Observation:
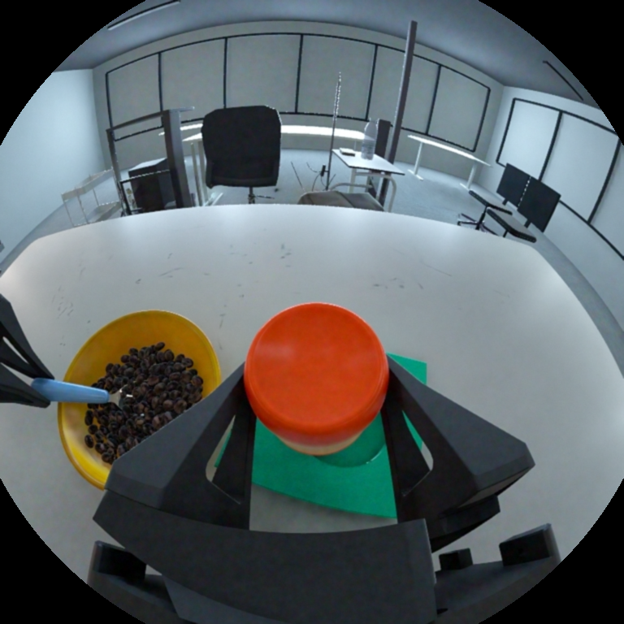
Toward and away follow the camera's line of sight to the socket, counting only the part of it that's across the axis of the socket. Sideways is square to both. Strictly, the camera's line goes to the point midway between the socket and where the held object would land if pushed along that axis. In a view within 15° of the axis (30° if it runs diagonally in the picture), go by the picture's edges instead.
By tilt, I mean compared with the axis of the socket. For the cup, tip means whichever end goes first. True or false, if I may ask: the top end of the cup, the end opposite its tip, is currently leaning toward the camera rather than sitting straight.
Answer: True
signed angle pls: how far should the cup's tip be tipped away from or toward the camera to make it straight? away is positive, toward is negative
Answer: -13°
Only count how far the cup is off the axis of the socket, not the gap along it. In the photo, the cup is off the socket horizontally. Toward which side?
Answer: The left side
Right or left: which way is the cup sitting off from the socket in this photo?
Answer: left
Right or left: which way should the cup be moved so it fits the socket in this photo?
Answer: right
